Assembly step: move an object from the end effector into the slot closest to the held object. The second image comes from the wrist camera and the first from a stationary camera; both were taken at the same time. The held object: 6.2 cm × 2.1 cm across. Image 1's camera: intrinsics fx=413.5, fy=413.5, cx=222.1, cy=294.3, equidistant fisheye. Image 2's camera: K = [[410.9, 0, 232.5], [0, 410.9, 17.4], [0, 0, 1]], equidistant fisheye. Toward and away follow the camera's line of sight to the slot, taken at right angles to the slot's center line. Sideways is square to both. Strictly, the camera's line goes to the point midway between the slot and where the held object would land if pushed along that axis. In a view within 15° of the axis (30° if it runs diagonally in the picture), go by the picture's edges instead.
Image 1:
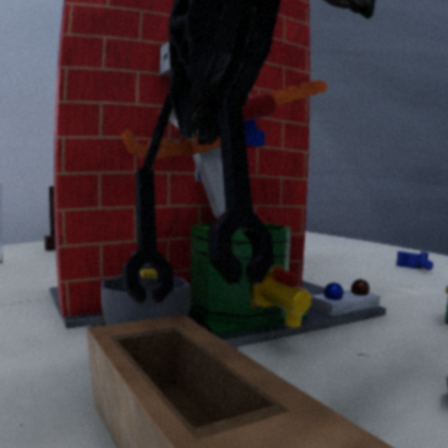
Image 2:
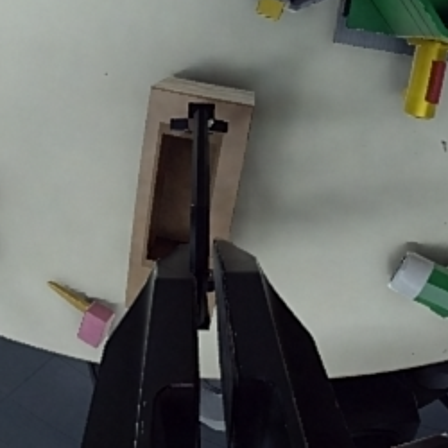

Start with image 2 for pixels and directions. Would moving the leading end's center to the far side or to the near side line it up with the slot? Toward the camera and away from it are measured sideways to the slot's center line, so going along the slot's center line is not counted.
far side
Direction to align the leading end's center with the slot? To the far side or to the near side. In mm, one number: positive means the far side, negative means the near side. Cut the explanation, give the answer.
14.5
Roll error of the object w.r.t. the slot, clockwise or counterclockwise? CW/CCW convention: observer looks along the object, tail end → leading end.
counterclockwise
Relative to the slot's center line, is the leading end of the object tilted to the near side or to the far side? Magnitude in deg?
far side, 21°
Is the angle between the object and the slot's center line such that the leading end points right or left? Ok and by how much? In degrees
left, 1°
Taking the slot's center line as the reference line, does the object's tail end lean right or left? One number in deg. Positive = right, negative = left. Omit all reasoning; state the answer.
1
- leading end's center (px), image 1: [189, 295]
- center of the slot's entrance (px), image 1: [182, 368]
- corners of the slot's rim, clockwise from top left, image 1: [117, 339], [175, 330], [274, 404], [194, 428]
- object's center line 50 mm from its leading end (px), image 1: [181, 157]
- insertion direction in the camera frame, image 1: [-0.02, 0.97, 0.26]
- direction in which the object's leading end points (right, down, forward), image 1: [0.07, 0.99, -0.09]
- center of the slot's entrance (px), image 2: [178, 206]
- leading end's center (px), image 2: [196, 201]
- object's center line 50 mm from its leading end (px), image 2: [198, 218]
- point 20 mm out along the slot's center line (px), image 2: [170, 226]
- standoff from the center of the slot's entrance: 19.6 mm
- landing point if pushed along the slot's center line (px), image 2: [202, 184]
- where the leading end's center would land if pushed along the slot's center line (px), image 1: [189, 349]
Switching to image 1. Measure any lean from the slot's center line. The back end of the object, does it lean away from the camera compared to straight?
Yes
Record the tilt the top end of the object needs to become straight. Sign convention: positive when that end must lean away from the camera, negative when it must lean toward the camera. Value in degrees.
-20°
